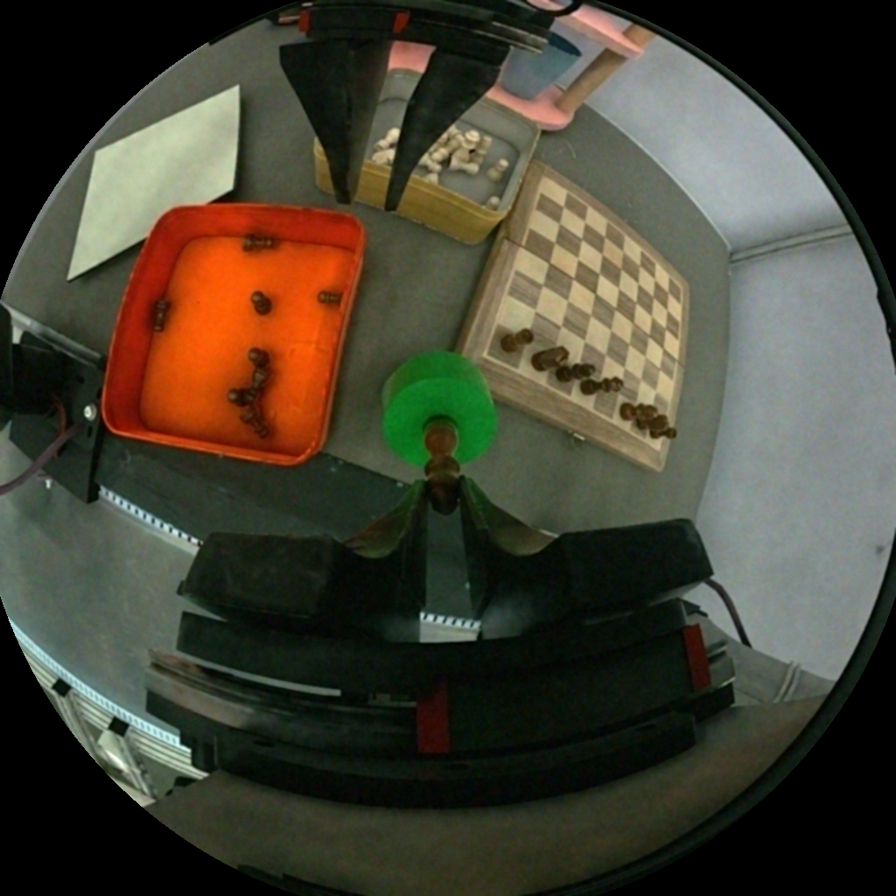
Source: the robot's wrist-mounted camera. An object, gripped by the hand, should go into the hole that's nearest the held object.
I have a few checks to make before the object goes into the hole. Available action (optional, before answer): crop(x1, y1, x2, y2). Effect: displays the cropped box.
crop(340, 380, 540, 580)
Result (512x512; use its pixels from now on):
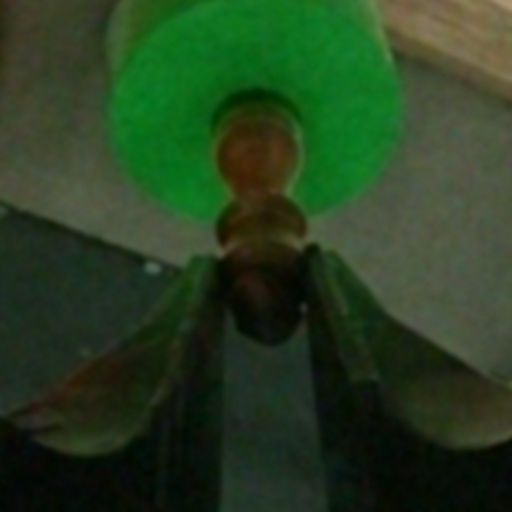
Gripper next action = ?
Swing the object's tail end 4° away from the camera, pivoting on its leading end. Shift the object 0.87 cm away from the camera. Then guide it straight in.
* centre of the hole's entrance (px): [256, 125]
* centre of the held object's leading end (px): [257, 137]
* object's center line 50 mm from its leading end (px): [265, 308]
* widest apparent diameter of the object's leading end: 86 px
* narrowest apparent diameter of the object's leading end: 70 px
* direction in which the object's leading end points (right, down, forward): [-0.04, -0.60, 0.80]
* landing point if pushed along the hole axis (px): [254, 95]
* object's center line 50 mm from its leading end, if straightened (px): [269, 322]
